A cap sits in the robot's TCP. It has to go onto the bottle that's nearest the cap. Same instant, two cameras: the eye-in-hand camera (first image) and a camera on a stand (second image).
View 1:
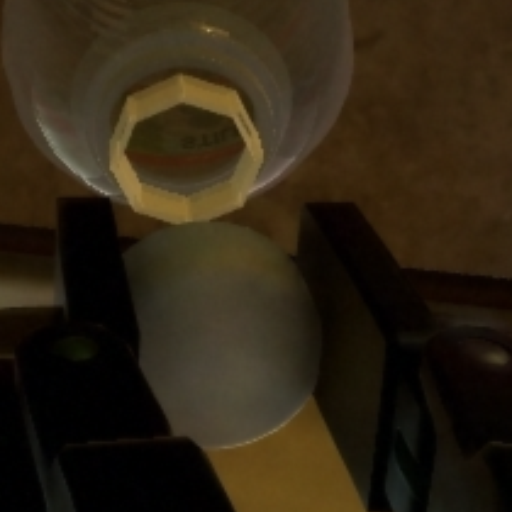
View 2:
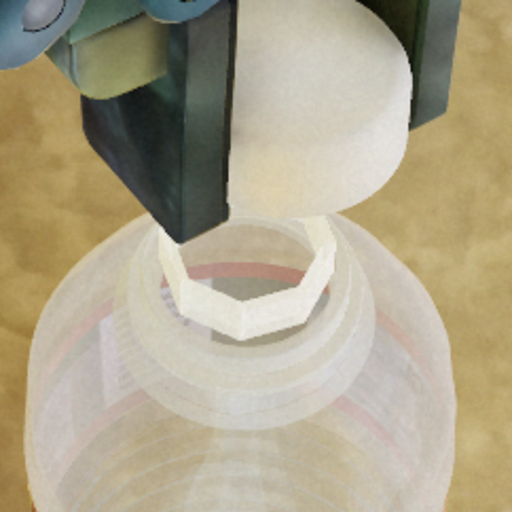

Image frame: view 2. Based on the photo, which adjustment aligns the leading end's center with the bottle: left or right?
left

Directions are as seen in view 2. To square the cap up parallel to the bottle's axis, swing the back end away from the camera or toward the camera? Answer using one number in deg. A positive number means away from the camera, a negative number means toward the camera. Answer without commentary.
-7

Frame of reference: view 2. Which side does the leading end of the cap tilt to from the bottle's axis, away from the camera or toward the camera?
toward

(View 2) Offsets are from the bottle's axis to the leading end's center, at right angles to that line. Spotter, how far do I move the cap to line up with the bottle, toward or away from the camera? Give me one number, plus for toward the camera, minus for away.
-4 mm

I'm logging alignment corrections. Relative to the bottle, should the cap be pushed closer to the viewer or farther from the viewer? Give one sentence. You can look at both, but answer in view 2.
It should be pushed farther from the viewer.
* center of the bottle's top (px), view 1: (186, 162)
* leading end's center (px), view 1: (201, 317)
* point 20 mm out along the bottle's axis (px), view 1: (192, 231)
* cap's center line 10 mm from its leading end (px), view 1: (213, 357)
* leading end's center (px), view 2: (289, 128)
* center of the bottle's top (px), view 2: (247, 235)
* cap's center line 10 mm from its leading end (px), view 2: (292, 69)
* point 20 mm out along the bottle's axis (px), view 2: (250, 148)
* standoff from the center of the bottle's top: 31 mm
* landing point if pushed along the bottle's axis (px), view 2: (281, 266)
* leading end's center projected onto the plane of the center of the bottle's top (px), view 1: (189, 198)

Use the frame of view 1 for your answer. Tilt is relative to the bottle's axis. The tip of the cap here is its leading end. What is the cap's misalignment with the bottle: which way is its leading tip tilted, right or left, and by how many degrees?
Left, 6 degrees

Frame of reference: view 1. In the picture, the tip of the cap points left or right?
left

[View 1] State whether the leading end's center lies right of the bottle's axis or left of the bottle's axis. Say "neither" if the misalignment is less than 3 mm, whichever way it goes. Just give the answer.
neither

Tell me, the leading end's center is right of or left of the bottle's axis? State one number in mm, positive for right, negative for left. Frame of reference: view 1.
0

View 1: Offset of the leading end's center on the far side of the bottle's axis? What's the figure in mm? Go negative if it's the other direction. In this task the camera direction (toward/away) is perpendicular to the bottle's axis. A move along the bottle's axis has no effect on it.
6

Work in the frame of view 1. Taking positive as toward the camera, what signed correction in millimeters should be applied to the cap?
+6 mm
